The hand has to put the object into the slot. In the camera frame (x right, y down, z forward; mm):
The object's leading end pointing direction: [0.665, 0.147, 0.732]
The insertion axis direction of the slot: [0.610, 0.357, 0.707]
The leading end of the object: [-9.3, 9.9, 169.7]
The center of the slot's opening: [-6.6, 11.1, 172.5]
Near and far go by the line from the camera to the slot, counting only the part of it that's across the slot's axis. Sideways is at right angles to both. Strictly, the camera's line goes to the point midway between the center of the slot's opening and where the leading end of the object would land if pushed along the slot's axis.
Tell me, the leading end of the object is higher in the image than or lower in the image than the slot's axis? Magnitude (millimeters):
0 mm
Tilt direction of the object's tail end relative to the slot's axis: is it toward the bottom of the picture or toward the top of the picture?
Down
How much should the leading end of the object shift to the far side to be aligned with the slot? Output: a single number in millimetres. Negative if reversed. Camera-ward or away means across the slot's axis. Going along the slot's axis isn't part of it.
0
